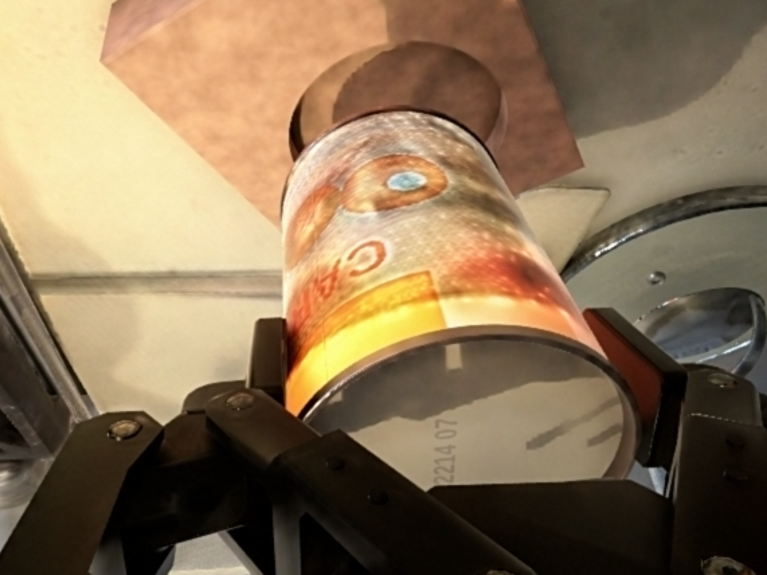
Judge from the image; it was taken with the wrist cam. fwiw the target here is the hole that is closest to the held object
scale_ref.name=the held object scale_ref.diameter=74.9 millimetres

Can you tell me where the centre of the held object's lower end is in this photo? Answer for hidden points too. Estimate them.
(391, 213)

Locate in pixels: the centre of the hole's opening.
(398, 138)

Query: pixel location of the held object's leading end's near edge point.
(370, 107)

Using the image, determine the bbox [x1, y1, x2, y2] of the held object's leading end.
[280, 105, 501, 302]

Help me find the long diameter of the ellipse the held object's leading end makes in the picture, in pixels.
224

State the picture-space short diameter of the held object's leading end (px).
194

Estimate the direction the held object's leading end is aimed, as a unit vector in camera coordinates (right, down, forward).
[-0.09, -0.60, 0.79]

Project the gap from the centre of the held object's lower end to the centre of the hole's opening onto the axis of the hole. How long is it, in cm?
3.54 cm

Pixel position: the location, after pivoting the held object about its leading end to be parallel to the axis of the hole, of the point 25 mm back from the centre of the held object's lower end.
(400, 272)

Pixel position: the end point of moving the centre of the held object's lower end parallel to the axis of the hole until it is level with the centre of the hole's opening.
(380, 141)

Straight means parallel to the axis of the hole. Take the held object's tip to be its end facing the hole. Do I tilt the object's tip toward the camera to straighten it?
Yes.

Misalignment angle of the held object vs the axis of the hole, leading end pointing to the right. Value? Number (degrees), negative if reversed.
-4

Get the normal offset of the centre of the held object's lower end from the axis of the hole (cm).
0.65
